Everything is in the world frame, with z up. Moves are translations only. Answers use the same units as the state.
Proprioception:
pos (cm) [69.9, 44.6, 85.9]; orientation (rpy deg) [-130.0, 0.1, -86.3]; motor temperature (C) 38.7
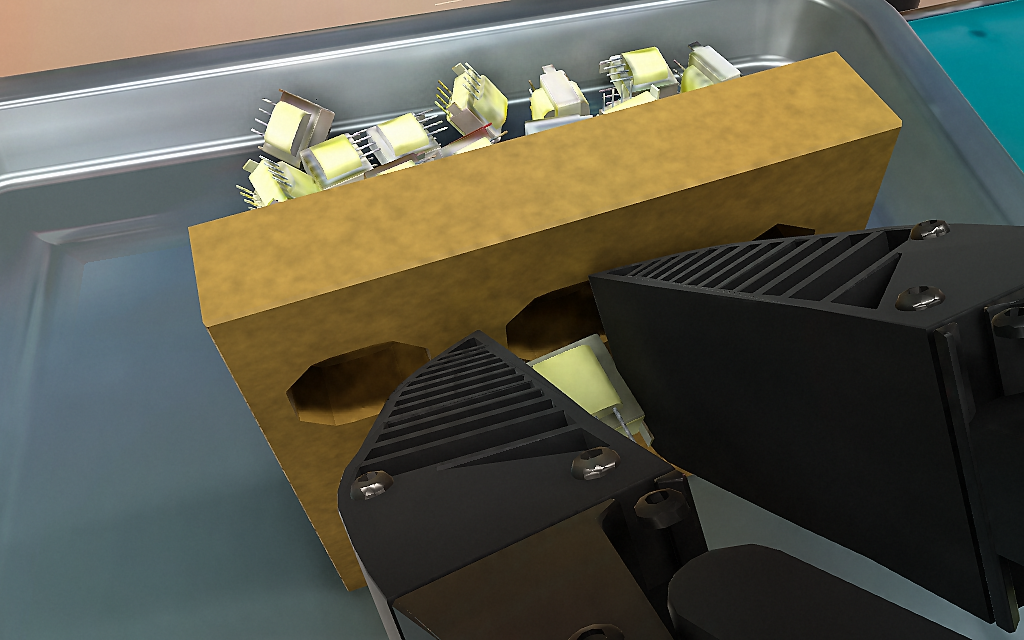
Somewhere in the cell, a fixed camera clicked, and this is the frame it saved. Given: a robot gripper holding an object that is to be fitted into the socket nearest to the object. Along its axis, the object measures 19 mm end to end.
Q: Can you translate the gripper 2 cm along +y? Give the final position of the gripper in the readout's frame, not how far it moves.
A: [69.9, 46.6, 85.9]
